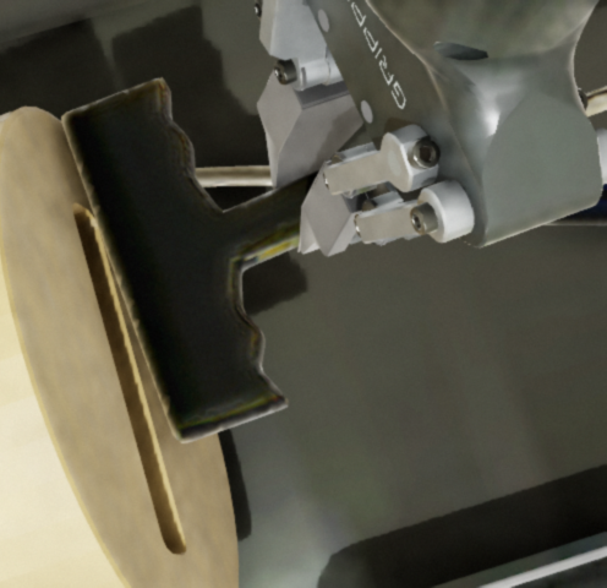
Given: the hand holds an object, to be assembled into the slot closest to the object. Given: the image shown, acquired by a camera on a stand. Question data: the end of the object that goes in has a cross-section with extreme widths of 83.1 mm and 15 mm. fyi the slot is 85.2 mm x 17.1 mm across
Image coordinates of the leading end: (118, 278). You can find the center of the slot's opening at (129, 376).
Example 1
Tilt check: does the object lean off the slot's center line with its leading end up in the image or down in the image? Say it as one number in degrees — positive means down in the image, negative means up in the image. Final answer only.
1.7
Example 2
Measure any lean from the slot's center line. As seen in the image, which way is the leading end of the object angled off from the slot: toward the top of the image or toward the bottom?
bottom
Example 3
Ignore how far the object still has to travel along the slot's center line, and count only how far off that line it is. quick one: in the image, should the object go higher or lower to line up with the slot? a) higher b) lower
b
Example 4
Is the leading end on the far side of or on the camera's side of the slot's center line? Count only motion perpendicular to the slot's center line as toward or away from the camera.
far side
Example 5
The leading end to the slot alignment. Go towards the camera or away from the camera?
towards
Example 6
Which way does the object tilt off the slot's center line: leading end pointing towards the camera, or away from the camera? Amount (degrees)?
8.6° towards
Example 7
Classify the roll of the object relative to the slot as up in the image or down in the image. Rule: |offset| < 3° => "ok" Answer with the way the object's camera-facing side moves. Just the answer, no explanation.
ok
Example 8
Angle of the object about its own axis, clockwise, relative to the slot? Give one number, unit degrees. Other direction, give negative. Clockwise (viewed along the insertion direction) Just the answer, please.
-1.3
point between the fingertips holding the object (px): (293, 225)
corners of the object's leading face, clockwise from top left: (55, 112), (68, 128), (182, 446), (172, 439)
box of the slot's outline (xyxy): [69, 198, 189, 556]
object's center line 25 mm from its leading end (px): (218, 239)
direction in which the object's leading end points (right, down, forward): [-0.93, 0.36, 0.07]
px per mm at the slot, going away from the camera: 1.2
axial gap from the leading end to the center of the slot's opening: 0.0038 m
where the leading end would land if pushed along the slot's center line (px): (103, 284)
